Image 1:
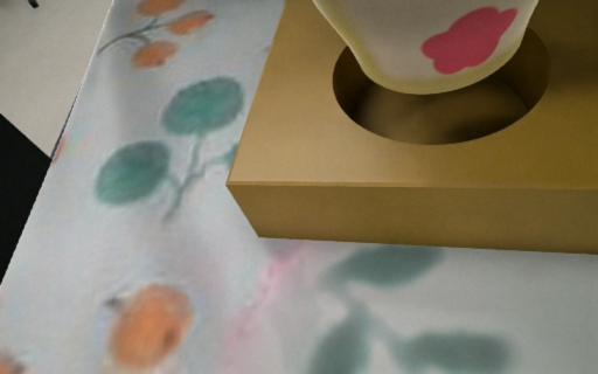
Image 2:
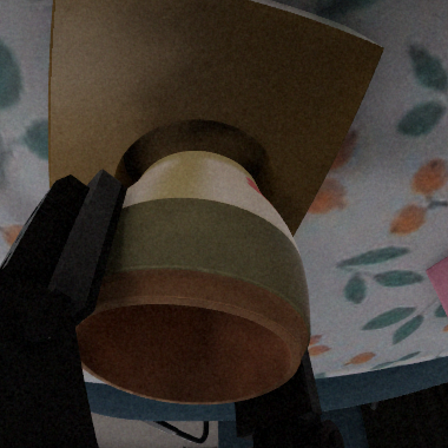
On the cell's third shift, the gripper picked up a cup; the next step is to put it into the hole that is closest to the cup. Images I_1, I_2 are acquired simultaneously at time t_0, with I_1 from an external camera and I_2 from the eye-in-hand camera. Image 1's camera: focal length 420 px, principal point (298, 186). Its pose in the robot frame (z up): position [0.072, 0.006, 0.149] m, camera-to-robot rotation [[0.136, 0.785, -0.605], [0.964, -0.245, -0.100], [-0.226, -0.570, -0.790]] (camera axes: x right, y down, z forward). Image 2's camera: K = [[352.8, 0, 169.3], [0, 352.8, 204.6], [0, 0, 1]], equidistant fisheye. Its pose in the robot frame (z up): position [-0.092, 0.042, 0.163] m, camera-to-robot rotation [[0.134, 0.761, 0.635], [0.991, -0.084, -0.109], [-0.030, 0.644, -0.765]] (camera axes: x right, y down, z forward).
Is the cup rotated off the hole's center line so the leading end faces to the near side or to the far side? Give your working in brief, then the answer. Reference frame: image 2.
If it were straight, the cup would be seen about 40° from end-on
It's seen about 39° from end-on
Its back end leans 40 - 39 = 1° to the near side, so its leading end points to the far side
Answer: far side
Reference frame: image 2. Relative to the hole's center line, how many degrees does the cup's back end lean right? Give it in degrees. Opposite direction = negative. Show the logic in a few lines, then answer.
Leading end at (197, 204)
50 mm back along its center line: (182, 343)
If it were straight, that would be at (203, 346)
The difference has a component of 20.1 px left
At about 4.47 px/mm, that's 20.1 / 4.47 = 4.5 mm
Its back end leans asin(4.5 / 50) = 5° that way, so its leading end points right
Answer: -5
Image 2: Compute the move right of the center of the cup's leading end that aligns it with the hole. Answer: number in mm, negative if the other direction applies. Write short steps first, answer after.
Leading end at (197, 204), hole at (195, 193)
Gap along the axis ≈ 7.0 mm
Pushed straight in, it lands at (197, 190)
Its miss has a component of 1.6 px right
Scale that way ≈ 2.96 px/mm
Offset = 1.6 / 2.96 = 0.5 mm
Answer: -0.5
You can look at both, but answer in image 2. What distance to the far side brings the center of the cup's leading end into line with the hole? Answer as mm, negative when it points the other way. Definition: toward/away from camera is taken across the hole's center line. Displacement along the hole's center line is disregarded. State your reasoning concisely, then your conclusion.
Image 2: leading end at (197, 204), hole at (195, 193)
Image 1: leading end at (435, 40), hole at (434, 65)
Let g be the gap along the axis, d the offset away from image 2's camera, and s the offset to the right in image 2
s ≈ 0.5 mm
In image 2 it looks 3.3 mm out along the axis: 0.62 g + 0.79 d = 3.3
In image 1 it looks 6.3 mm out along the axis: 0.77 g - 0.61 d + 0.18 s = 6.3
Solving: g = 7.0 mm, d = -1.3 mm
Answer: 1.3
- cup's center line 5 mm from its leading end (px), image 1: (434, 24)
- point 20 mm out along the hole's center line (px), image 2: (197, 235)
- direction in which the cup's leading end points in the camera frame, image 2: [0.12, -0.62, 0.77]
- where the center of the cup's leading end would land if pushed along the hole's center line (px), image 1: (434, 62)
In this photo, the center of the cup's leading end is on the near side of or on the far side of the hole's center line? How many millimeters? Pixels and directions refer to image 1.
far side, 1.4 mm
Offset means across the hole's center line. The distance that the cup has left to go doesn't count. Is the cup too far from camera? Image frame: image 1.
Yes
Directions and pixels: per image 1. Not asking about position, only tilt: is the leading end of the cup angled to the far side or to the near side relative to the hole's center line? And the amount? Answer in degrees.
0°
